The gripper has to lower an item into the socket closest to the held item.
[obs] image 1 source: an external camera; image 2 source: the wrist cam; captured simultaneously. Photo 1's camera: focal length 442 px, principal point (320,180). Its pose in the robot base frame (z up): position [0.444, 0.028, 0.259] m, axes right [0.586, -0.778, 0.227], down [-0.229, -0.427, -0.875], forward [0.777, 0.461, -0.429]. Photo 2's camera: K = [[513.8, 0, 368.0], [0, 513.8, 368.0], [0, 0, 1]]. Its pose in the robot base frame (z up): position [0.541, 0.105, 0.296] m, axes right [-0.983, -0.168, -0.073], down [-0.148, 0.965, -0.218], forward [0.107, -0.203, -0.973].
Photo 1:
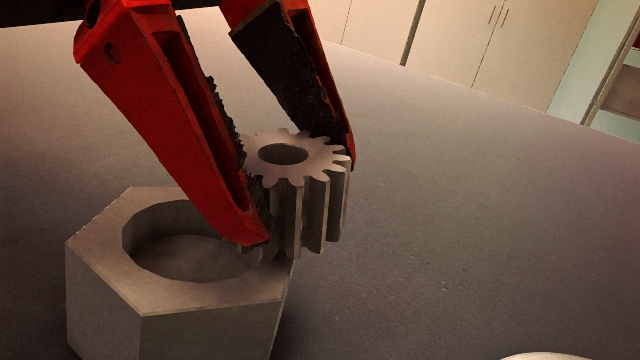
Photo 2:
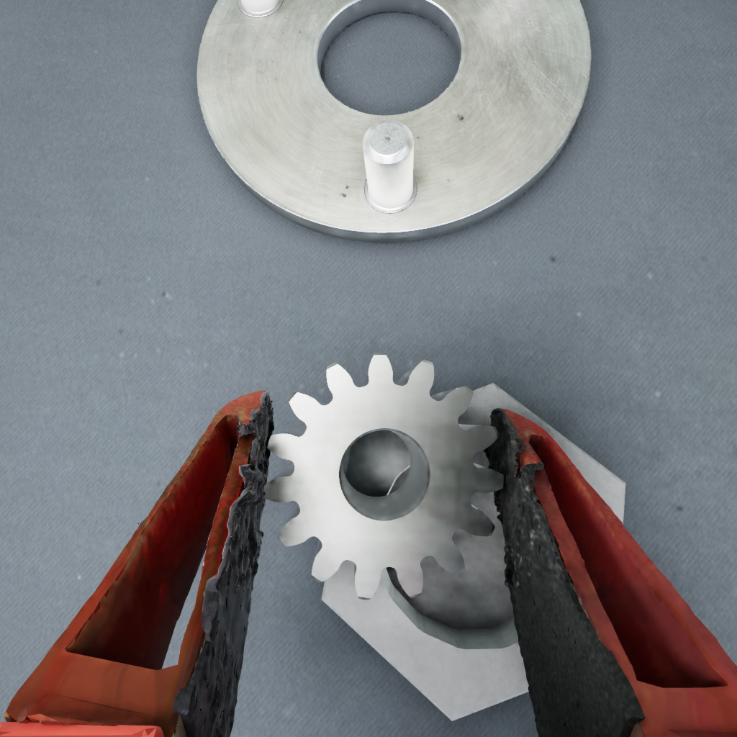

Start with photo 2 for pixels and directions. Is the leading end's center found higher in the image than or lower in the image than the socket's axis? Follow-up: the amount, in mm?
higher, 17 mm
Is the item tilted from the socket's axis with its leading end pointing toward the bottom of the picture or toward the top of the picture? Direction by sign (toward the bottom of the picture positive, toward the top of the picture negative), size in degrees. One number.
-7.1
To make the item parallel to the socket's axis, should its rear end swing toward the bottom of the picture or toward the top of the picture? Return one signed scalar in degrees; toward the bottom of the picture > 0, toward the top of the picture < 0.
-7.1
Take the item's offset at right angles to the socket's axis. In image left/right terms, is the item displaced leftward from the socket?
Yes
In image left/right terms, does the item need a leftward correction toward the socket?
No
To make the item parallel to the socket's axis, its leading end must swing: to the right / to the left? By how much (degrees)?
right, 6.5 degrees
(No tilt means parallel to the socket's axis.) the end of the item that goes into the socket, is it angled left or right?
left
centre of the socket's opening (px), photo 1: (197,235)
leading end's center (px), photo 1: (281,221)
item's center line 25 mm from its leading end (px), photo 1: (283,154)
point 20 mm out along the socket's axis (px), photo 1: (204,179)
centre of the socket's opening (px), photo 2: (474,541)
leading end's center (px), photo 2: (376,461)
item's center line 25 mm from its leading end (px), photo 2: (384,473)
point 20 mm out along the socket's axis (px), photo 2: (488,553)
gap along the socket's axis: 4 mm
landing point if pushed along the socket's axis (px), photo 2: (377,462)
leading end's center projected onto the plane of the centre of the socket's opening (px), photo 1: (278,231)
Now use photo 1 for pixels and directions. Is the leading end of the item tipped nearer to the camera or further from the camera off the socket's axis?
further
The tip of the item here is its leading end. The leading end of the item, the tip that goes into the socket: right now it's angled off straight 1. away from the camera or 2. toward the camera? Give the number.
1
